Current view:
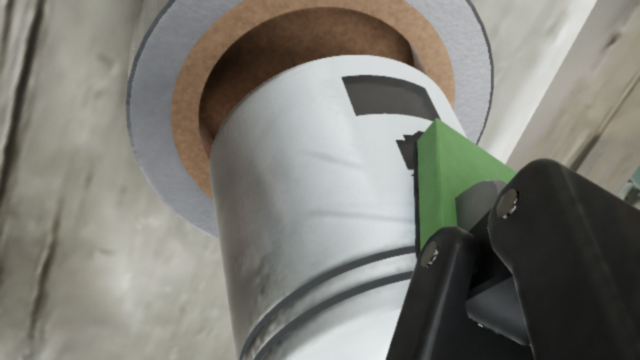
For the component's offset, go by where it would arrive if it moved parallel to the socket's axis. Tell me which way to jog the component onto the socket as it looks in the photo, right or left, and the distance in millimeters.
Left, 1.2 millimeters
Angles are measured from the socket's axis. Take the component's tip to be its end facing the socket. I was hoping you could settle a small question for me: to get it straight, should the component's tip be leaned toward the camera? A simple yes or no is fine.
No
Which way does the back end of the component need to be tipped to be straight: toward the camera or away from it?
The back end needs to be tipped toward the camera.
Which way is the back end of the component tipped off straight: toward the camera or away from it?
The back end is tipped away from the camera.
